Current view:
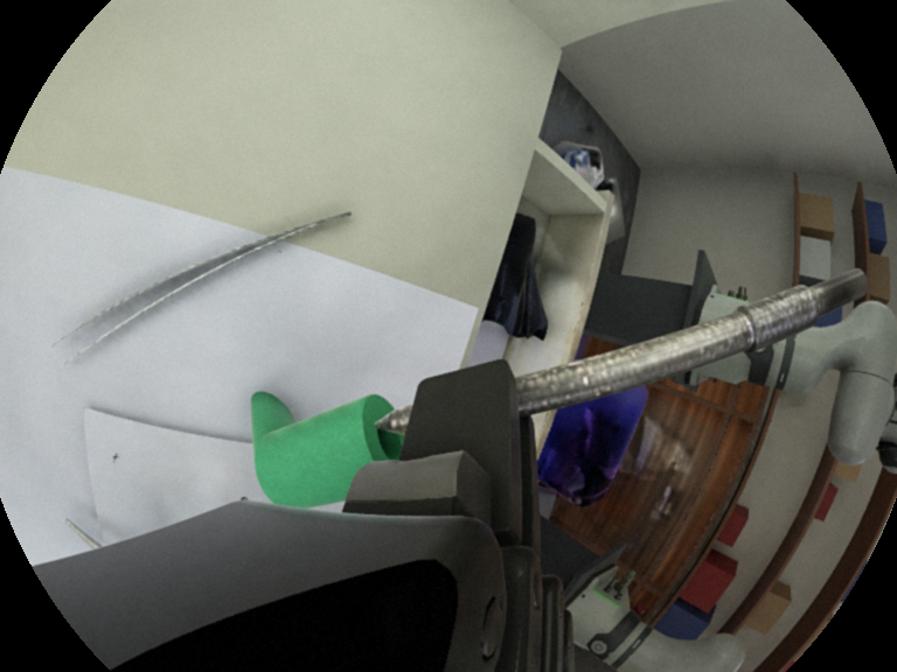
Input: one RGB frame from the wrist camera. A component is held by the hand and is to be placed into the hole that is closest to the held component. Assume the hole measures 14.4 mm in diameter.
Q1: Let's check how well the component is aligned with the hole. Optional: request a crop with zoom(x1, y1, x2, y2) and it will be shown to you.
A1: zoom(270, 340, 430, 500)
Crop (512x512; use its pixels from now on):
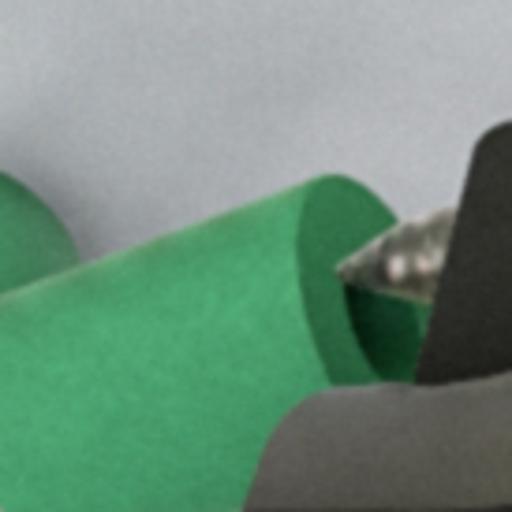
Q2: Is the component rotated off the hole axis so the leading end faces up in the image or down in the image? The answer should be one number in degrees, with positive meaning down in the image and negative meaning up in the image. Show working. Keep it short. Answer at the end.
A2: Leading end at [339, 273]
10 mm back along its center line: [442, 255]
If it were straight, that would be at [443, 237]
The difference has a component of 17.7 px down in the image
At about 12.35 px/mm, that's 17.7 / 12.35 = 1.4 mm
Its back end leans asin(1.4 / 10) = 8° that way, so its leading end points up in the image
=> -8
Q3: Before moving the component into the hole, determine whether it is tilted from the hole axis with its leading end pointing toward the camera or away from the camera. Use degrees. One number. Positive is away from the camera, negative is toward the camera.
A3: 7
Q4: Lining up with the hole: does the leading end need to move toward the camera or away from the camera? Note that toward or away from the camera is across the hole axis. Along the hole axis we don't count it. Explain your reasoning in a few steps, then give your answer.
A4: Leading end at [339, 273], hole at [385, 319]
Gap along the axis ≈ 2.7 mm
Pushed straight in, it lands at [313, 282]
Its miss has a component of 55.4 px toward the camera
Scale that way ≈ 4.95 px/mm
Offset = 55.4 / 4.95 = 11.2 mm
=> away
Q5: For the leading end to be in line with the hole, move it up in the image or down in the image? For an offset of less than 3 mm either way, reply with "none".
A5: down
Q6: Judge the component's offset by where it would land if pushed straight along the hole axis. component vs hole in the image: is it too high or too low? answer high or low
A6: high
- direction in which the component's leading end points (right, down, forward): [-0.92, 0.26, 0.31]
